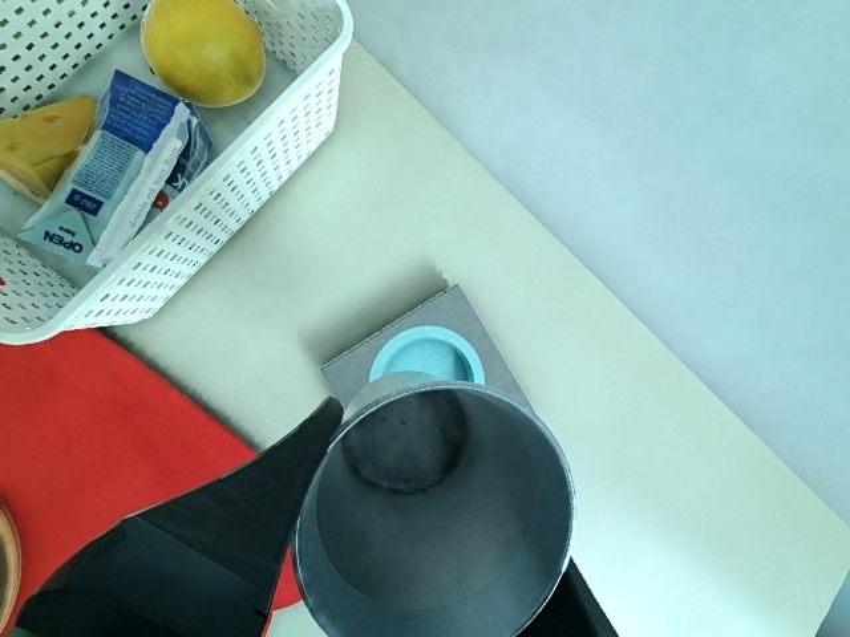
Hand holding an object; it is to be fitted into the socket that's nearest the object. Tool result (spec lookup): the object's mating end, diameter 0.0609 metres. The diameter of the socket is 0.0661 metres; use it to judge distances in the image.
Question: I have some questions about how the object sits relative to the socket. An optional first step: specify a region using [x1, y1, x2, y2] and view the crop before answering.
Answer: [210, 270, 540, 600]
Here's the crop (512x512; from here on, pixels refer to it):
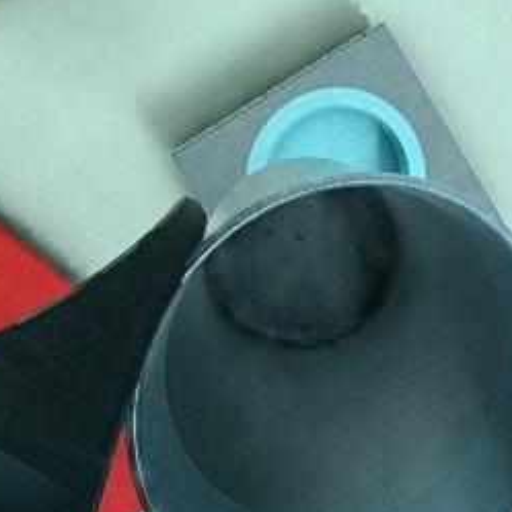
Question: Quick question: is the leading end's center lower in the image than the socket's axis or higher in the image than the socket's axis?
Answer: lower
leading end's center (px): (302, 253)
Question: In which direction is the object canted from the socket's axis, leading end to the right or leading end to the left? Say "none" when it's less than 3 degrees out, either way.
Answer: none
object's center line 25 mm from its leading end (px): (315, 283)
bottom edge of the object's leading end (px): (302, 346)
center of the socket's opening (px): (338, 179)
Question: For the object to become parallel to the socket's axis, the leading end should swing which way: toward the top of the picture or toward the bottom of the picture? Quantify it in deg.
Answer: 3 degrees down
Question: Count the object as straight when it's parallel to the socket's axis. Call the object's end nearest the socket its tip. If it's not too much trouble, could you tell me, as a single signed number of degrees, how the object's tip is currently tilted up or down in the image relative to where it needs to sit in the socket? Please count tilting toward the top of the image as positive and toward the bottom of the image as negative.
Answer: +3°
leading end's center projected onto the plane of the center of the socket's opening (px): (275, 206)
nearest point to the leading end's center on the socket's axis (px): (390, 213)
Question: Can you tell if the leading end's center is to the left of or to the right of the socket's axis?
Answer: left
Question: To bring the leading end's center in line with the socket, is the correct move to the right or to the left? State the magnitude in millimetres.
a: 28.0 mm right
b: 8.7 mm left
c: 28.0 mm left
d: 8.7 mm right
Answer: a
